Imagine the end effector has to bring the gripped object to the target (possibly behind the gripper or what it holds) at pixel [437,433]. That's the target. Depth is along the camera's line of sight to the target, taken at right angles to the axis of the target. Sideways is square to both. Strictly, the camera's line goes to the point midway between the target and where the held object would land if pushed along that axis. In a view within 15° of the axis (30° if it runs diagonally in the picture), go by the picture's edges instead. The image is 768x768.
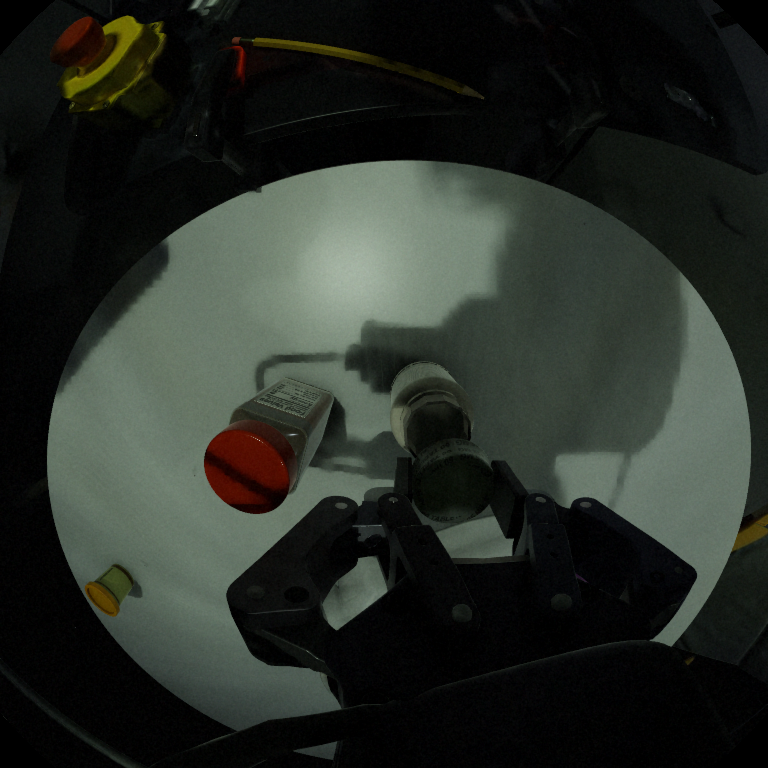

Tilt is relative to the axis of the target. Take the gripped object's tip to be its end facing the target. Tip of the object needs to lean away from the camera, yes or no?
Yes
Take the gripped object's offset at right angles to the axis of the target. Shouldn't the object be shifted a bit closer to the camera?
Yes
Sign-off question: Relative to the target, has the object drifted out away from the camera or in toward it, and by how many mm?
Out away from the camera, 20 mm
